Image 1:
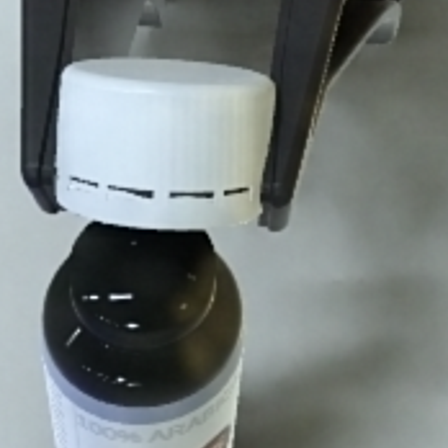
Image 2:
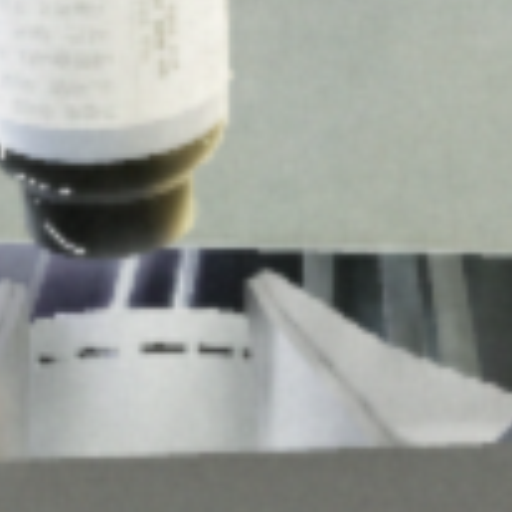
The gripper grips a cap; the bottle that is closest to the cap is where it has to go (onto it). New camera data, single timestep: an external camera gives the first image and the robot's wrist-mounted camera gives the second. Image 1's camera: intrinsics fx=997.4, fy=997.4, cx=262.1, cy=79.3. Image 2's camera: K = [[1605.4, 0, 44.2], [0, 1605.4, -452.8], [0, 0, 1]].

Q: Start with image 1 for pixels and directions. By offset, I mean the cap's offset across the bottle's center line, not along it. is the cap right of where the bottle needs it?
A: yes
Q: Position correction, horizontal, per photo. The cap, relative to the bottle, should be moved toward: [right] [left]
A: Left
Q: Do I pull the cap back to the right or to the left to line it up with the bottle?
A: left
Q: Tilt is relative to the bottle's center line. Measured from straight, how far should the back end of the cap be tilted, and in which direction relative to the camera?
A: 37°, toward the camera
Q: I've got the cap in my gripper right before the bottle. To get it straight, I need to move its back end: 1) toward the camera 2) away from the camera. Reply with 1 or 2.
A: 1
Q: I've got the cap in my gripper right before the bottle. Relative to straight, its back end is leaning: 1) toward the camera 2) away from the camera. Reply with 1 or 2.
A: 2
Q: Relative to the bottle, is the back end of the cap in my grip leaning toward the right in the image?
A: Yes
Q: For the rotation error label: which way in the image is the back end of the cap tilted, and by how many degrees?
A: Right, 4°
